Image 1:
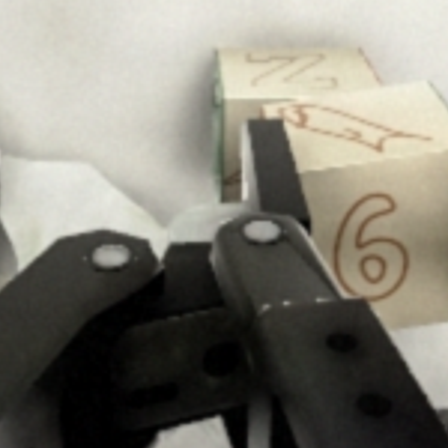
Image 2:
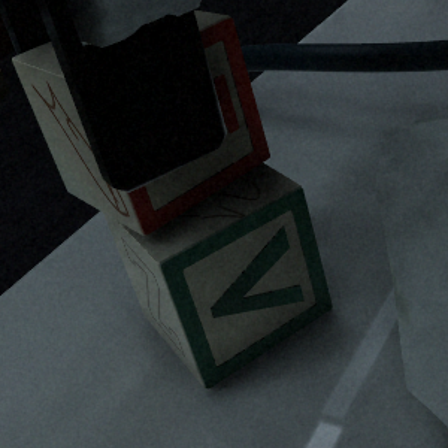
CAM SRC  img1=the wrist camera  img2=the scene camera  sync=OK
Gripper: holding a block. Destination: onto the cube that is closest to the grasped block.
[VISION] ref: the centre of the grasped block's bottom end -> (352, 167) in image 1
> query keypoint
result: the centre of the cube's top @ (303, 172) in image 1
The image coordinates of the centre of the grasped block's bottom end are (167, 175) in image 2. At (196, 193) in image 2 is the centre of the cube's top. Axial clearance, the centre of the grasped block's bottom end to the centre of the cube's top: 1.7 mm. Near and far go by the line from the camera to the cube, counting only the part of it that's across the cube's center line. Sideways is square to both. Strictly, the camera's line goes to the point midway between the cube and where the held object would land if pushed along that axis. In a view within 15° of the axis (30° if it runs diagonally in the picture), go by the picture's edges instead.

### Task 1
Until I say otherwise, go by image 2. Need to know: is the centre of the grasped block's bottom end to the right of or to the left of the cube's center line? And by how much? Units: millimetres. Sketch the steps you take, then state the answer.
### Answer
Leading end at (167, 175), cube at (196, 193)
Gap along the axis ≈ 1.7 mm
Pushed straight on, it lands at (170, 182)
Its miss has a component of 21.7 px to the left
Scale that way ≈ 5.25 px/mm
Offset = 21.7 / 5.25 = 4.1 mm
=> Left, 4.1 mm
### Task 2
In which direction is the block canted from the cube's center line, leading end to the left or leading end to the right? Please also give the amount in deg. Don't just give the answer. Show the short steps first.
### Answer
Leading end at (167, 175)
10 mm back along its center line: (152, 131)
If it were straight, that would be at (152, 131)
The difference has a component of 0.2 px to the left
At about 5.35 px/mm, that's 0.2 / 5.35 = 0.0 mm
Its back end leans asin(0.0 / 10) = 0° that way
=> 0°
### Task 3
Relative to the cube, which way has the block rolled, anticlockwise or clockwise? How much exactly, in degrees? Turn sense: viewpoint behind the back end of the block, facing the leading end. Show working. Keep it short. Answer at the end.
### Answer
Across its leading end, its midline runs from (102, 213) to (225, 141)
Matched to the cube, that would run from (97, 209) to (231, 143)
So it's rolled about 9° anticlockwise
=> Anticlockwise, 9°
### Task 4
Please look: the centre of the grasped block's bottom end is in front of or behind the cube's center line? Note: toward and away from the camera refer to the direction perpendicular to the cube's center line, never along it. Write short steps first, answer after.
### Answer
Image 2: leading end at (167, 175), cube at (196, 193)
Image 1: leading end at (352, 167), cube at (303, 172)
Let g be the gap along the axis, d the offset away from image 2's camera, and s the offset to the right in image 2
s ≈ -4.1 mm
In image 2 it looks 5.3 mm out along the axis: 0.88 g + 0.48 d + 0.01 s = 5.3
In image 1 it looks 8.8 mm across the axis (right is positive): 0.83 d - 0.56 s = 8.8
Solving: g = 1.8 mm, d = 7.8 mm
=> Behind
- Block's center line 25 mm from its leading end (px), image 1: (381, 233)
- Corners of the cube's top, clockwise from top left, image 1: (220, 96), (391, 95), (381, 244), (218, 245)
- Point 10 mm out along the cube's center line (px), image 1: (310, 196)
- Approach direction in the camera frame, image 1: [-0.01, -0.29, 0.96]
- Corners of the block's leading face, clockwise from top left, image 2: (66, 192), (185, 126), (272, 157), (144, 238)
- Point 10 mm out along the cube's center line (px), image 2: (182, 148)
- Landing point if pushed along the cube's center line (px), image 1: (351, 163)
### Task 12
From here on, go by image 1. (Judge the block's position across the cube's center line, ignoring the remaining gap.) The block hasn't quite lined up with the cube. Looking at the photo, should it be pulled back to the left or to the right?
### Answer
It should be pulled back to the left.
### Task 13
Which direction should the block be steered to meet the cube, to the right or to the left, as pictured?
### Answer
It should be steered to the left.
